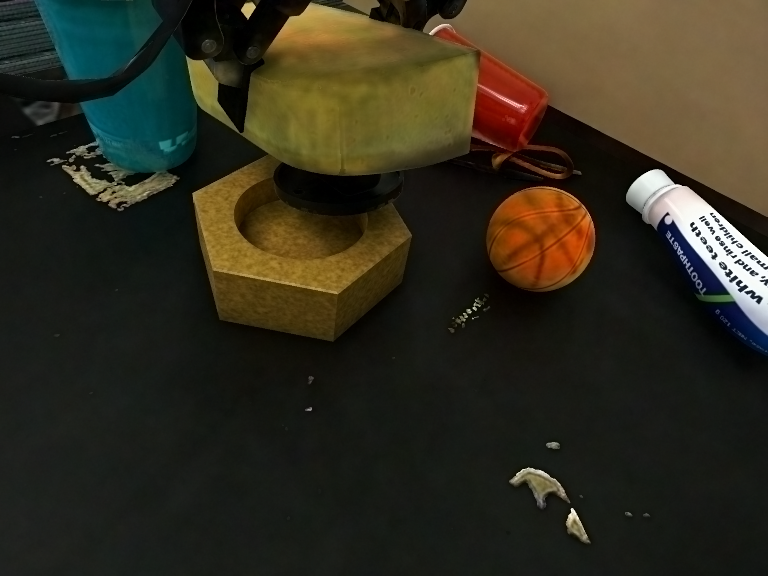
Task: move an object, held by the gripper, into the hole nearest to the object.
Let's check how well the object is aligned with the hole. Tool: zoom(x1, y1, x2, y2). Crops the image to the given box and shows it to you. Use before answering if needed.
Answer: zoom(190, 0, 610, 420)
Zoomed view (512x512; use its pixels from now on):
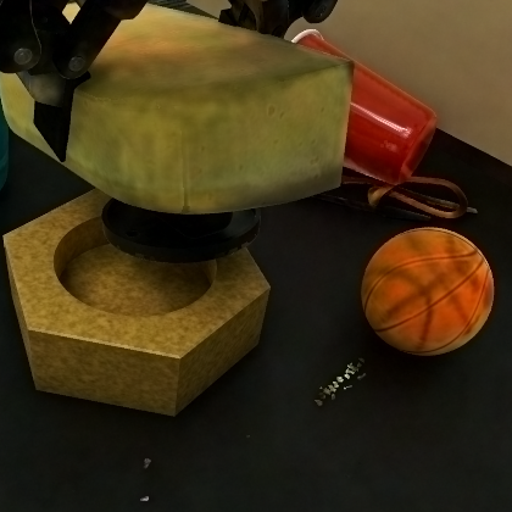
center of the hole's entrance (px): (136, 260)
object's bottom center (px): (182, 225)
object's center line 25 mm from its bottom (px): (180, 171)
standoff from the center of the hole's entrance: 13 mm
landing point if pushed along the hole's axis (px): (180, 248)
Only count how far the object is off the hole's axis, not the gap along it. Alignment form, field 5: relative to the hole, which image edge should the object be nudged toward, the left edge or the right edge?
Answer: Left edge
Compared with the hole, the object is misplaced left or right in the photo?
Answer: Right
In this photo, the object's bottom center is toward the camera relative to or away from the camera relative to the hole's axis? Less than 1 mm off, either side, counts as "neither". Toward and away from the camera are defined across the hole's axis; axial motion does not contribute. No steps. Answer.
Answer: away
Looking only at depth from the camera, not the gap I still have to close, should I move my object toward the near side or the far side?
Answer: Toward the near side.
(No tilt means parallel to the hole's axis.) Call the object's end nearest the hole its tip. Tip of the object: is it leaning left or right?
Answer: Right.
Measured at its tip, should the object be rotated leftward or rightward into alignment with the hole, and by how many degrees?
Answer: Leftward, 6°
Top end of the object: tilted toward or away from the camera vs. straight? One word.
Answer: away
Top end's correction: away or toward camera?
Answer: toward
